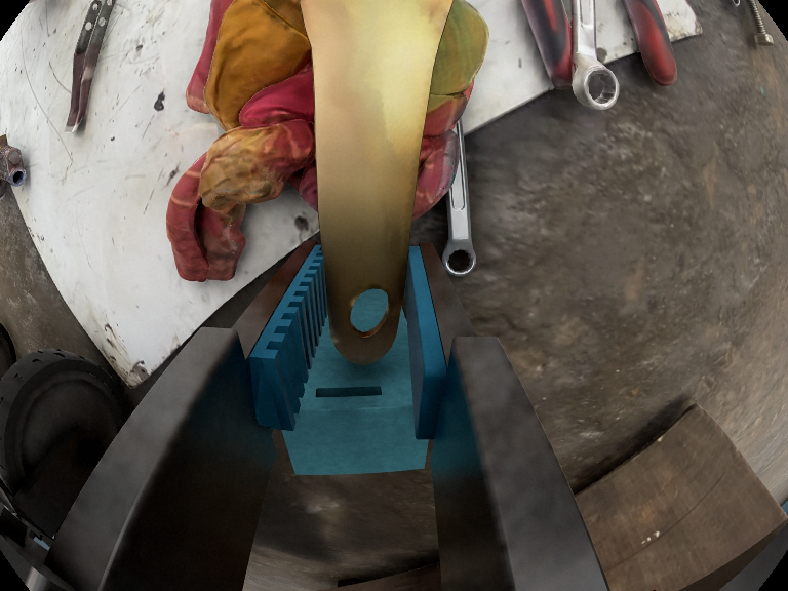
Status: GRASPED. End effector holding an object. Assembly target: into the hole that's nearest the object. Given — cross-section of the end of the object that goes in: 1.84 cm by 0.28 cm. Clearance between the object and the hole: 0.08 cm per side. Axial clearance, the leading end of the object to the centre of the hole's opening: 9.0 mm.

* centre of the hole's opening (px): [348, 391]
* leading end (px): [363, 363]
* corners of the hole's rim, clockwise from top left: [316, 388], [380, 385], [381, 395], [315, 397]
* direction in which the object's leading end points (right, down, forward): [-0.04, 0.90, 0.44]
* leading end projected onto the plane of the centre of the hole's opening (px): [364, 386]
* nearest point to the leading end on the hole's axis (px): [346, 368]
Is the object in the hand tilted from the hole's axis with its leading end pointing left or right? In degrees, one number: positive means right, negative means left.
-1
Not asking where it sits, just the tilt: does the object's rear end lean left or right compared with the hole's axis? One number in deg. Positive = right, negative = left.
1
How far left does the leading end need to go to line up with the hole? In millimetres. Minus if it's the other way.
5.0
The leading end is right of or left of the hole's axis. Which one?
right
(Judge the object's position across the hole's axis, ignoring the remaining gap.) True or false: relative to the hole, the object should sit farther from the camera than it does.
False
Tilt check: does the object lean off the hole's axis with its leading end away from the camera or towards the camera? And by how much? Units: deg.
away, 2°
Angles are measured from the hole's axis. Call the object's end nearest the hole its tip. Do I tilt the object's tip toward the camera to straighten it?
Yes.
